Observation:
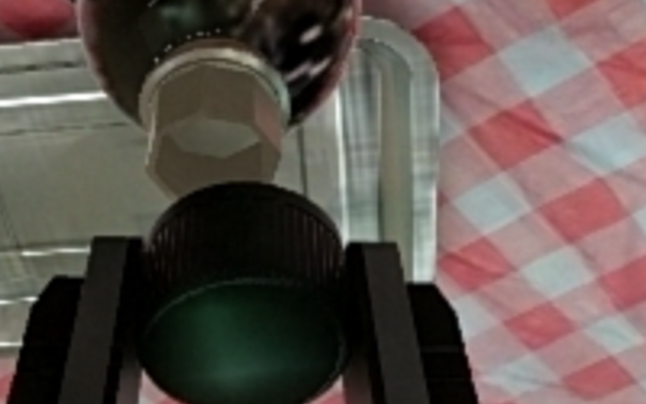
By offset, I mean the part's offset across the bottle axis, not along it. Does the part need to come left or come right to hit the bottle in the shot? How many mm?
Left, 5.3 mm
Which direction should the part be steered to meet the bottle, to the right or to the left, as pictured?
It should be steered to the left.
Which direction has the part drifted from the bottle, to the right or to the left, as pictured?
It has drifted to the right.
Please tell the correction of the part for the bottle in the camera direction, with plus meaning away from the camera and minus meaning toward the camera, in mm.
+6.0 mm
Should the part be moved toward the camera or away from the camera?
away from the camera
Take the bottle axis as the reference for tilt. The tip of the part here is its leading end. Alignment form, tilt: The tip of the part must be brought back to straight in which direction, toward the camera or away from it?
The tip must be brought back 3° toward the camera.
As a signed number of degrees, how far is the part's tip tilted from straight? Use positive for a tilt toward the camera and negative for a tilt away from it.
-3°
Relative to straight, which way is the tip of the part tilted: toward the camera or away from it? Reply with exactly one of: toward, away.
away
